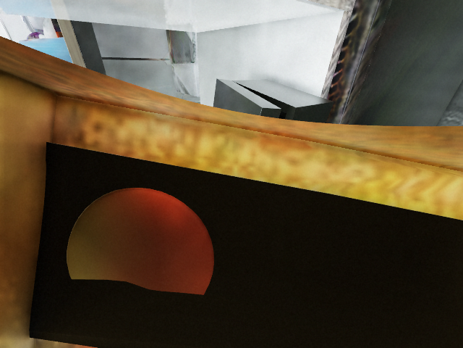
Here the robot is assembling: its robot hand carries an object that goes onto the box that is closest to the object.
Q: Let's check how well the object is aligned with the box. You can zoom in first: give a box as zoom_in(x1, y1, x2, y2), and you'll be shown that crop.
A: zoom_in(140, 40, 330, 230)
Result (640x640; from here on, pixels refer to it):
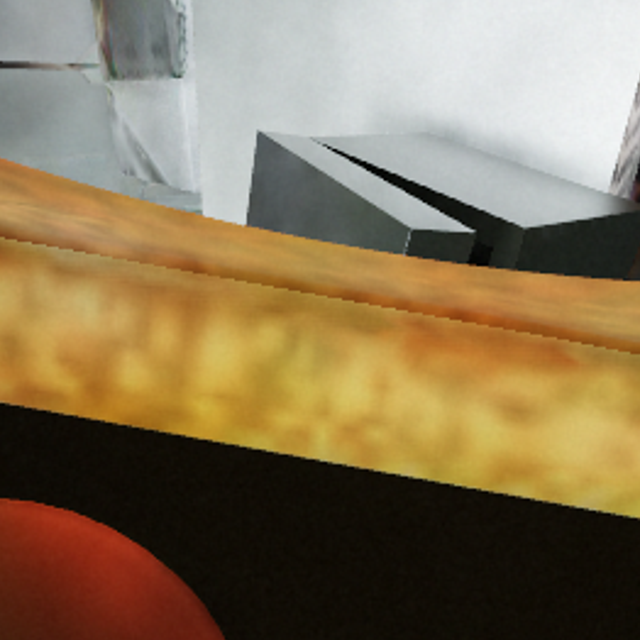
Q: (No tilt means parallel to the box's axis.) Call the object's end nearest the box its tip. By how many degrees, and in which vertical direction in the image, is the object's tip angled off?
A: 10° down
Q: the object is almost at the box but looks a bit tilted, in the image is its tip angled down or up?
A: its tip is angled down.
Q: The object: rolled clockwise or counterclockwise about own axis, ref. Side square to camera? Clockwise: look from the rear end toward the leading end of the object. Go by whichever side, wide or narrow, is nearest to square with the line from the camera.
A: Clockwise
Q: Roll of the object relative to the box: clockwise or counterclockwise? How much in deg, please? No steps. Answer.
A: 0 degrees
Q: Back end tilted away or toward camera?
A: away
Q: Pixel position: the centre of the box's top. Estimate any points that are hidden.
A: (372, 326)
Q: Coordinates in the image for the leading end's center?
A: (340, 331)
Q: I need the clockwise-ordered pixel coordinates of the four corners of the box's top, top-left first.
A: (306, 135), (528, 227), (440, 520), (286, 382)
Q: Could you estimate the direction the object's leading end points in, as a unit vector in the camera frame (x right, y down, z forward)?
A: [0.89, -0.11, 0.44]
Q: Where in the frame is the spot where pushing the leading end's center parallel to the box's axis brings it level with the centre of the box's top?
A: (370, 324)
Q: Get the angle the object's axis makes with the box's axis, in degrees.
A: 11 degrees
